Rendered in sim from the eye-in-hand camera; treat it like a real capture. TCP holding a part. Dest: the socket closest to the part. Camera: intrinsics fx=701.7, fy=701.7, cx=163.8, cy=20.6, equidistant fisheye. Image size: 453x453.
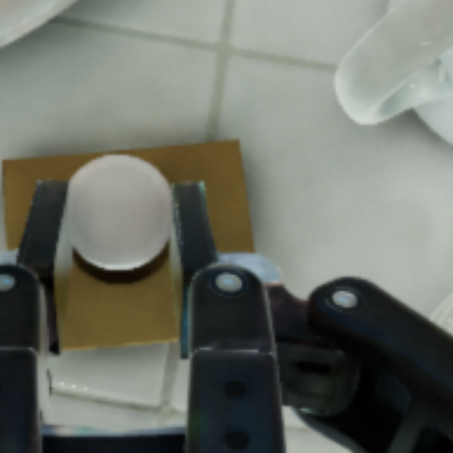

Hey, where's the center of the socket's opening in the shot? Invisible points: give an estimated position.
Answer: (119, 228)

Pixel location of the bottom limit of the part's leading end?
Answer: (117, 270)

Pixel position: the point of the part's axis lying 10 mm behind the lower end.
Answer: (118, 211)

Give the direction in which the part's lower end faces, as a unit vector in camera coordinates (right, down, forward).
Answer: [-0.06, 0.37, 0.93]

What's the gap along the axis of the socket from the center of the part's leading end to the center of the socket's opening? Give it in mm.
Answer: Can't tell exactly when looking along the axis: probably 9 to 30 mm. A side view would settle it.

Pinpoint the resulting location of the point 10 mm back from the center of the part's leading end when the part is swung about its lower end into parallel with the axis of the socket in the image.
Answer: (117, 209)

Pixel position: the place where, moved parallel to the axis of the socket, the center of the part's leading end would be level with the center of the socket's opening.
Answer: (120, 230)

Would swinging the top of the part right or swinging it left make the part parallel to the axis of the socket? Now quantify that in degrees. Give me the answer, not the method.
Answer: 1.3° left
